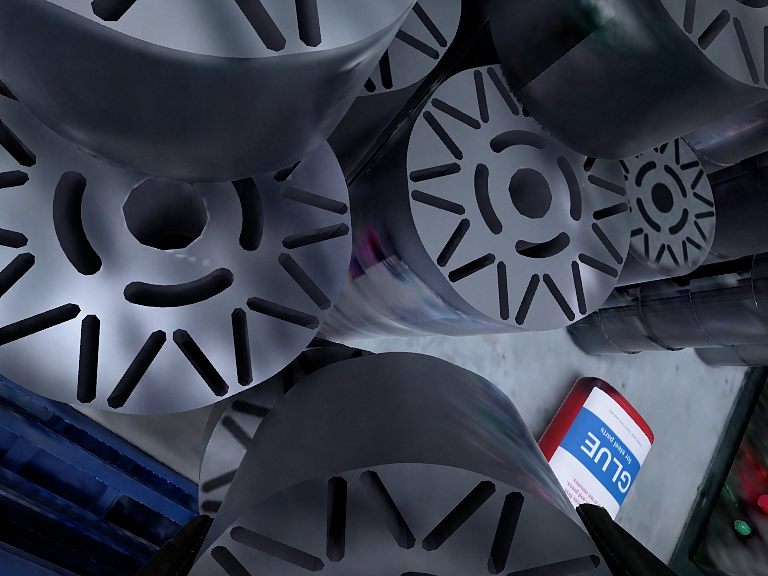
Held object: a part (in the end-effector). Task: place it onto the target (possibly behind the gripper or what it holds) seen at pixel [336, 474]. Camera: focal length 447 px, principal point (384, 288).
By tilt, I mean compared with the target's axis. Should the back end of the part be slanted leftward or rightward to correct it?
It should be slanted rightward.
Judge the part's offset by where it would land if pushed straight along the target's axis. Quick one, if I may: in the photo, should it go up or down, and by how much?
Down, 1.0 mm
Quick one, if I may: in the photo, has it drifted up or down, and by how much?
Up, 1.0 mm
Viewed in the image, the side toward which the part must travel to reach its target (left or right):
Left
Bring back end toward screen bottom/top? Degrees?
Toward screen top, 23°
